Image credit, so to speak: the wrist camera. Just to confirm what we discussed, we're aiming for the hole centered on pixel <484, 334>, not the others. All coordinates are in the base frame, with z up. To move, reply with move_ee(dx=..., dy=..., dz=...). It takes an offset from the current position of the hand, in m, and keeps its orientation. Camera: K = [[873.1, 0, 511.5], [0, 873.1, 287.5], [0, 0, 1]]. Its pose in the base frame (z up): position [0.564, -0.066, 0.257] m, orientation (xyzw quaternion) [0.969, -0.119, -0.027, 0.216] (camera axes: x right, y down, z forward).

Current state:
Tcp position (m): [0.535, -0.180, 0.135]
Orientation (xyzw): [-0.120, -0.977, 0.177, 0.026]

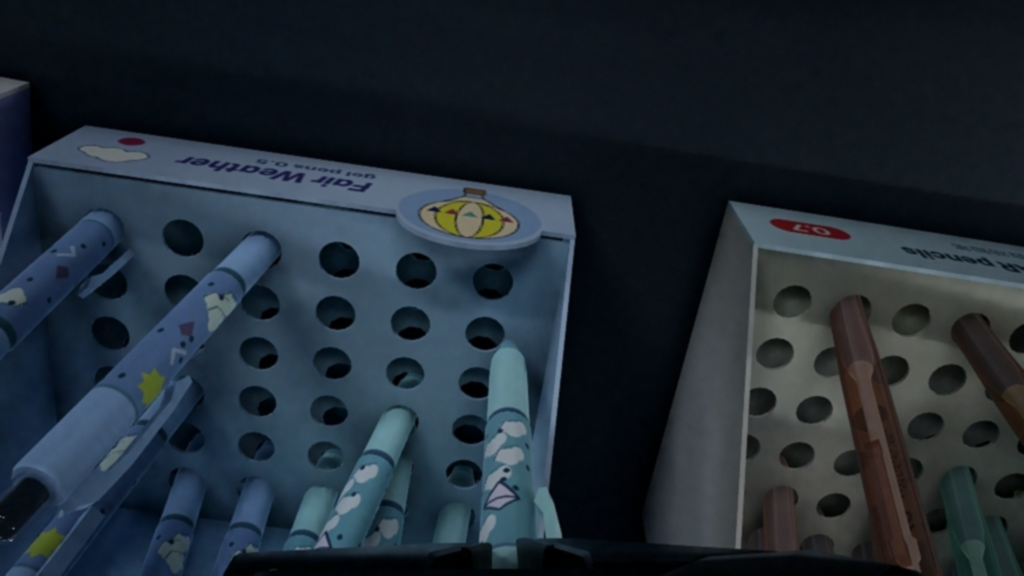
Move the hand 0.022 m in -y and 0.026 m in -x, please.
move_ee(dx=-0.026, dy=-0.022, dz=0.000)
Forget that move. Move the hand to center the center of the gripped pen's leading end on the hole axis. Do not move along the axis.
move_ee(dx=-0.006, dy=0.003, dz=0.000)
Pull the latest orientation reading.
[-0.120, -0.977, 0.177, 0.026]
